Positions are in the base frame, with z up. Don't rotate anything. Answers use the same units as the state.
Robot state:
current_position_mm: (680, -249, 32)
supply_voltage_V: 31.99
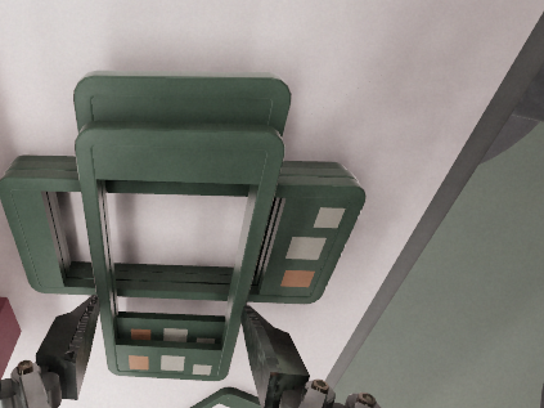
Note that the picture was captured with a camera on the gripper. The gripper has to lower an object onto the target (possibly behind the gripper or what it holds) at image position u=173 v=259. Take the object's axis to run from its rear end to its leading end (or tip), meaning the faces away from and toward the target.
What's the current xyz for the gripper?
(680, -249, 32)
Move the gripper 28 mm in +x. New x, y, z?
(708, -249, 32)
